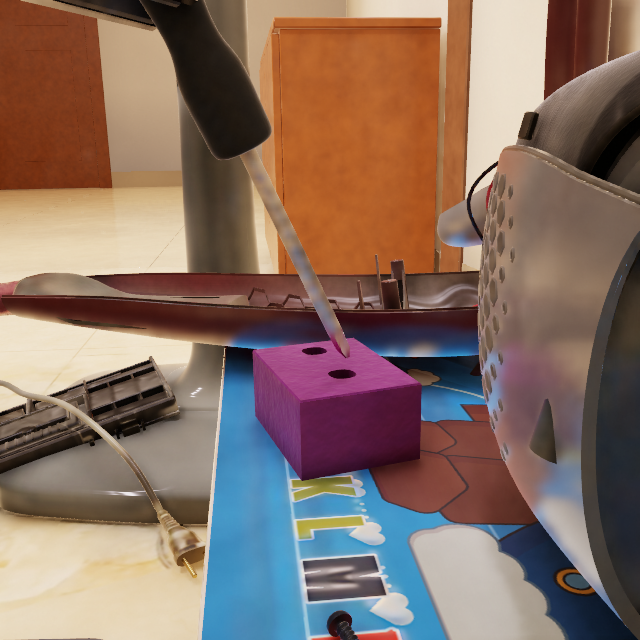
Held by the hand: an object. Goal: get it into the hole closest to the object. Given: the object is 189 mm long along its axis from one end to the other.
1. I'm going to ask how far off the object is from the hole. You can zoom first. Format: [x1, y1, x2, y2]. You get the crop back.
[270, 260, 410, 400]
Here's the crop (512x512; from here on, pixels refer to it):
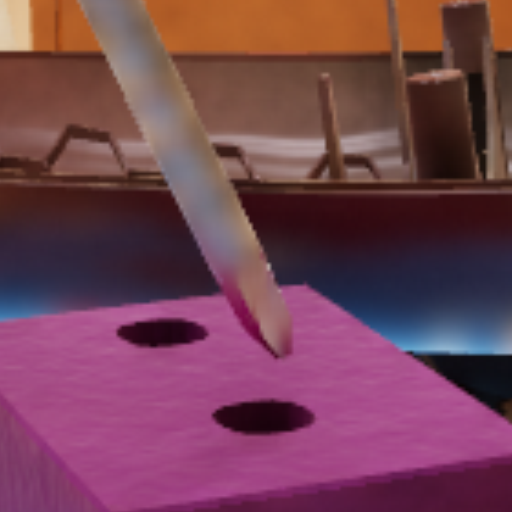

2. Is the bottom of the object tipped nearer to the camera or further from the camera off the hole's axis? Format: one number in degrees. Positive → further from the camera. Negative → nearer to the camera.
11

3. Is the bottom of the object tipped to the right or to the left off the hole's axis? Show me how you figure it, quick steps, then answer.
Bottom at (283, 356)
30 mm back along its center line: (143, 67)
If it were straight, that would be at (282, 20)
The difference has a component of 137.9 px to the left
At about 11.88 px/mm, that's 137.9 / 11.88 = 11.6 mm
Its back end leans asin(11.6 / 30) = 23° that way, so its bottom points to the right
=> right
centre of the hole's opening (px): (264, 416)
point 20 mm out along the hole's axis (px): (262, 197)
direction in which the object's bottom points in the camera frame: [0.41, 0.82, 0.39]
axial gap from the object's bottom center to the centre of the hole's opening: 5.3 mm
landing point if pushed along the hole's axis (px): (284, 414)
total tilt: 25°
